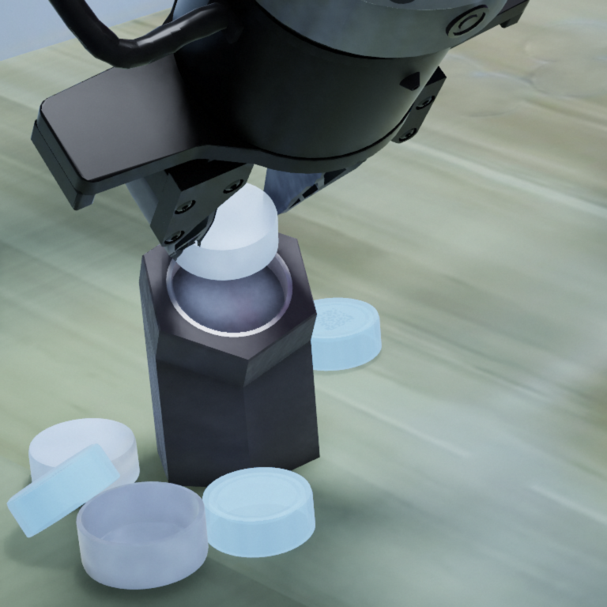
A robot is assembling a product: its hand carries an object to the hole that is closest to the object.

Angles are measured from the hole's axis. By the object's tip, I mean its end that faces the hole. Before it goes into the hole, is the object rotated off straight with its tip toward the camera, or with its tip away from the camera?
It's rotated with its tip toward the camera.
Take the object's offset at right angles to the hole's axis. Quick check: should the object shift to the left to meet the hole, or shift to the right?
It should shift to the right.
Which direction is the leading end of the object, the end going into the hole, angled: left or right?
right
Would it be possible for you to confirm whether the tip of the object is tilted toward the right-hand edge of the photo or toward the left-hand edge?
It is tilted toward the right-hand edge.
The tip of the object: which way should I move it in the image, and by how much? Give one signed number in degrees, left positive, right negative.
9°
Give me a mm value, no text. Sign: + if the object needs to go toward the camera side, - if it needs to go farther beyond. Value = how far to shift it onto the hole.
10.2
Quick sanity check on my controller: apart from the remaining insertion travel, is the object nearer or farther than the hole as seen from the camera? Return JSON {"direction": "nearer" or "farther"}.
{"direction": "farther"}
